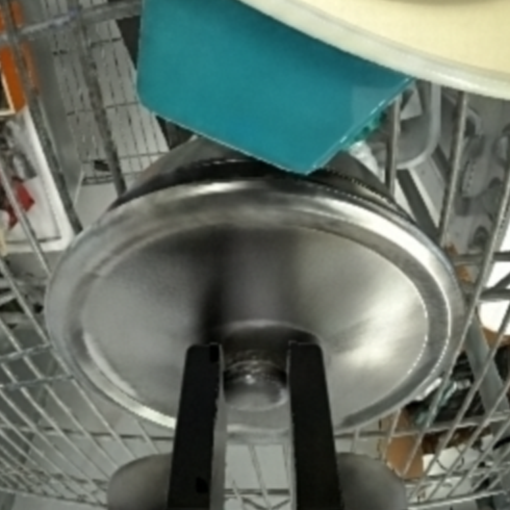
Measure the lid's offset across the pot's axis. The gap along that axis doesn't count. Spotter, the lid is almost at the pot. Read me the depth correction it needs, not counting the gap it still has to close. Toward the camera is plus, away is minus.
-5.7 mm

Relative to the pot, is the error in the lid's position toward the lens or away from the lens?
Toward the lens

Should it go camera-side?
No.

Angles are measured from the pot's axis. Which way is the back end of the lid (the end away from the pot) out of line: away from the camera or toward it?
Away from the camera
